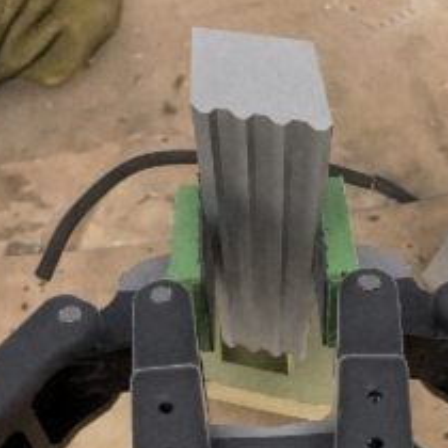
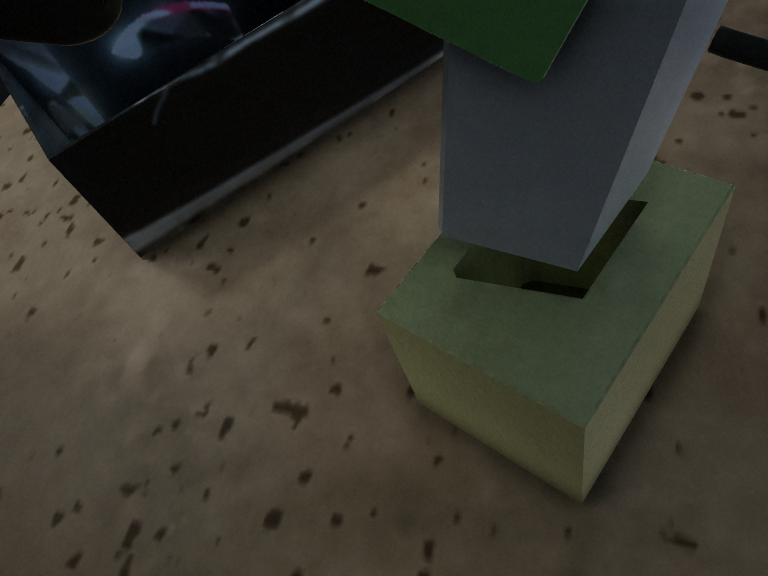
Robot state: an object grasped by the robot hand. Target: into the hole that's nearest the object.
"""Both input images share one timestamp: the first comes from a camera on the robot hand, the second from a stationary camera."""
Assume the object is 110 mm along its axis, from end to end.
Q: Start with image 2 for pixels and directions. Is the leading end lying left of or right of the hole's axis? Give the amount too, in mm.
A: left, 0.8 mm
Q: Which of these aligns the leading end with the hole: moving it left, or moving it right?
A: right
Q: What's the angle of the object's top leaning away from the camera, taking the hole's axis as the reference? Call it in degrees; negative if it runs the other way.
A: -4
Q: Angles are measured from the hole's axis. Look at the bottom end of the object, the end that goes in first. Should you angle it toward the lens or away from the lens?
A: toward
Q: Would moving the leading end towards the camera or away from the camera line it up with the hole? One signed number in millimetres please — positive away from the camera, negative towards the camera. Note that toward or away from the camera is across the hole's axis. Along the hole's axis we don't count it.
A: +3.6
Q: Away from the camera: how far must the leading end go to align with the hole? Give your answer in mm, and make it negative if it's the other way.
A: +3.6
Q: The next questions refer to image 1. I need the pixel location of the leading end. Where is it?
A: [260, 317]
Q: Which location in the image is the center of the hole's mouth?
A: [251, 329]
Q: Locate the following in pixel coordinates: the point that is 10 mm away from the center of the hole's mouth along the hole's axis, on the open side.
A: [250, 323]
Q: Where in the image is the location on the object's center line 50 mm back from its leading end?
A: [258, 237]
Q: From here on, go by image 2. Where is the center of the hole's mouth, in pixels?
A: [548, 238]
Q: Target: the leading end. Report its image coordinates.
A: [542, 202]
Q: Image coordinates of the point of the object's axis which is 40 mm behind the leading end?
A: [586, 34]
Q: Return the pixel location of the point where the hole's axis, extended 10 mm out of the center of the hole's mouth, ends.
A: [546, 209]
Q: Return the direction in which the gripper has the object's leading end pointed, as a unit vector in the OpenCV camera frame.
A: [0.06, 0.50, 0.87]
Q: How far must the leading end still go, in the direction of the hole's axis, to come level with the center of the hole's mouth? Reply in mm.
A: 16.6 mm
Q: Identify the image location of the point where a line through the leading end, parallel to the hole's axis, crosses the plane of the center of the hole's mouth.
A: [545, 251]
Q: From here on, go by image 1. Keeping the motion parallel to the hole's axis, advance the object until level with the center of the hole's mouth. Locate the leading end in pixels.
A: [260, 328]
